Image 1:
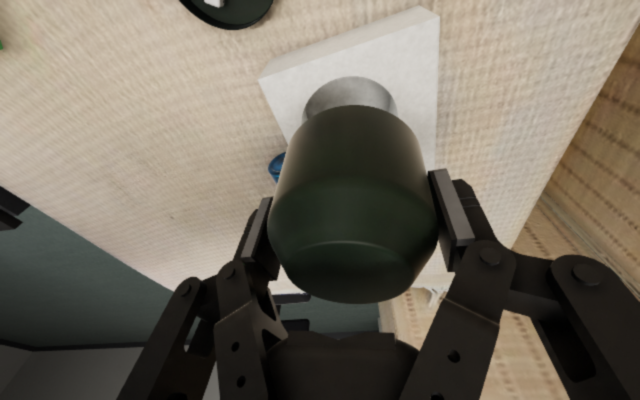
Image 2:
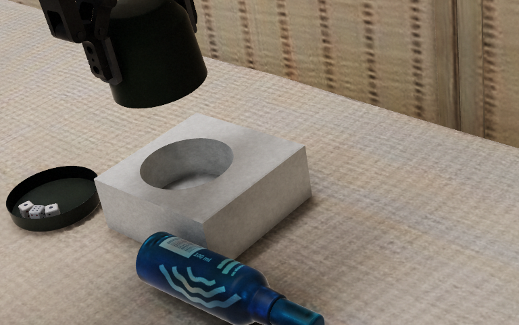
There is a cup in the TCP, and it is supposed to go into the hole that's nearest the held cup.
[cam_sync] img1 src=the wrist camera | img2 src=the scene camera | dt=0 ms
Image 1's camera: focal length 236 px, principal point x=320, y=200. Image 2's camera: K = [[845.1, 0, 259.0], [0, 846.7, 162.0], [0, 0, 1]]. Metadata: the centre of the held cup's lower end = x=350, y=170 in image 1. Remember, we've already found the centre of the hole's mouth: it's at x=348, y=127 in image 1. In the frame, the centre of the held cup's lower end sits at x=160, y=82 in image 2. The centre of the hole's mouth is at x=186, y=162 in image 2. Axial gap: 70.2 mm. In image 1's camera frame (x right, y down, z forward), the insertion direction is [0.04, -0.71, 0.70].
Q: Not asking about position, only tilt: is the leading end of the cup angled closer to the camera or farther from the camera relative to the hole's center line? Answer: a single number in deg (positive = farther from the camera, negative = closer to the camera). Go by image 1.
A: 1

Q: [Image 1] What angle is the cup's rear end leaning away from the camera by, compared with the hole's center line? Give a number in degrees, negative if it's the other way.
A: -1

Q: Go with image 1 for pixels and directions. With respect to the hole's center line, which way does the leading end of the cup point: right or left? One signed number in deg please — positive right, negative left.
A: 4

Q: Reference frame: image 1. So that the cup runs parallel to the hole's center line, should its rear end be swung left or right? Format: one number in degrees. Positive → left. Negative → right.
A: -4

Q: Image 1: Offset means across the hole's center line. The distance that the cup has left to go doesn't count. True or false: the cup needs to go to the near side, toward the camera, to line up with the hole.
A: False
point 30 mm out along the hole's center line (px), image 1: x=350, y=147
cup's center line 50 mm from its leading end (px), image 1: x=348, y=243
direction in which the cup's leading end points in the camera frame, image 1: [0.11, -0.70, 0.70]
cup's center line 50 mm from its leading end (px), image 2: x=141, y=24
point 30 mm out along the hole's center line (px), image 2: x=179, y=130
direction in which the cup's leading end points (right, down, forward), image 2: [0.21, 0.82, 0.54]
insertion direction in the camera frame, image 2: [0.15, 0.84, 0.52]
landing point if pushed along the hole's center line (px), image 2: x=177, y=159
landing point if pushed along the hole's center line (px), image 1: x=346, y=114

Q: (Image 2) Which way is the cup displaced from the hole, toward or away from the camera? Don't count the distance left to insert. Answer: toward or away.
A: away
